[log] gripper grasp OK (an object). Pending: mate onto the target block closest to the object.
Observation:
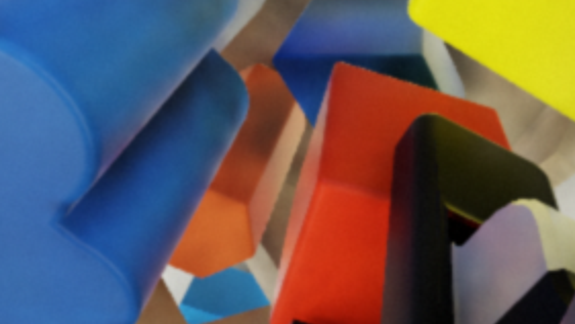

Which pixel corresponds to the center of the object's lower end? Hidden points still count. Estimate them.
(393, 149)

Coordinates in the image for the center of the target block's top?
(381, 117)

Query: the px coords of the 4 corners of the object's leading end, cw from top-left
(334, 57), (498, 107), (442, 224), (296, 186)

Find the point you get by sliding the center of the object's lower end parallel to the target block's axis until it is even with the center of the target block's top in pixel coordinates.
(396, 113)

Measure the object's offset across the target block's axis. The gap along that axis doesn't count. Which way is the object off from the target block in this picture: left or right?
right

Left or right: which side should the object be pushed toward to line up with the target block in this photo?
left

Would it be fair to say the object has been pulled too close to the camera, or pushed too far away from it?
pulled

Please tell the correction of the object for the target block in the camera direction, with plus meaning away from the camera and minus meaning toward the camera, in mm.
+1.4 mm

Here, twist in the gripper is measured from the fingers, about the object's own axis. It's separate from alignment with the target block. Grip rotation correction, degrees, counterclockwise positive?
-13°

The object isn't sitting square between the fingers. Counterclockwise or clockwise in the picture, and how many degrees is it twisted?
Counterclockwise, 13°

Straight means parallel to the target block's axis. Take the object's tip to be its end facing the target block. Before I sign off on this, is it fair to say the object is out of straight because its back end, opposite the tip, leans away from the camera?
Yes

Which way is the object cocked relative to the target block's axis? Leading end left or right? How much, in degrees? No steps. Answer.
Left, 1 deg

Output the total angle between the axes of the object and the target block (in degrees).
2 deg
